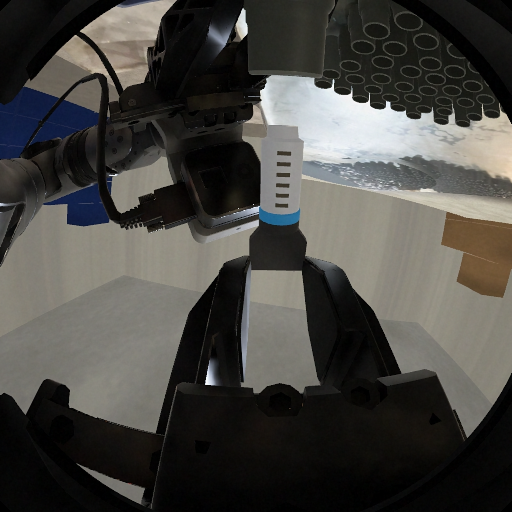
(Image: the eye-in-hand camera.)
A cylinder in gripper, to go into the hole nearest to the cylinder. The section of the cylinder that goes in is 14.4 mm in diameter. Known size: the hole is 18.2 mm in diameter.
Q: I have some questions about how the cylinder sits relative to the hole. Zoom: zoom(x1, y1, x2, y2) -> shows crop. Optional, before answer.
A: zoom(130, 30, 360, 260)
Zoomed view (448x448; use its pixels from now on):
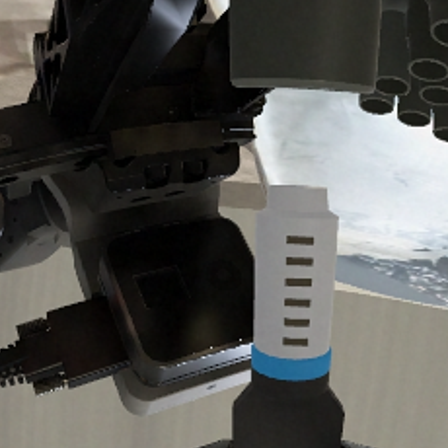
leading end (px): [298, 186]
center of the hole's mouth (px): [302, 87]
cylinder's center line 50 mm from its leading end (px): [286, 432]
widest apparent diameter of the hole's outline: 128 px
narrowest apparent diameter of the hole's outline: 3 px
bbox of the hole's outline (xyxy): [239, 85, 366, 92]
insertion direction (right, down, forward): [0.00, -0.74, -0.67]
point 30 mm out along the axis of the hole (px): [296, 267]
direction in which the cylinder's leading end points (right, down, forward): [0.00, -0.84, -0.55]
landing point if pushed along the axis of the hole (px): [301, 88]
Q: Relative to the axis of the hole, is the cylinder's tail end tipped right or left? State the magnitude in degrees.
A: right, 0.4°
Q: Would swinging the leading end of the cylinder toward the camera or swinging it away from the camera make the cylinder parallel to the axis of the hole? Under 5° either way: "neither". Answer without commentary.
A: toward
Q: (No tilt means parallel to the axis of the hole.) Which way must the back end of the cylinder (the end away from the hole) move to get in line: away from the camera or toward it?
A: Away from the camera
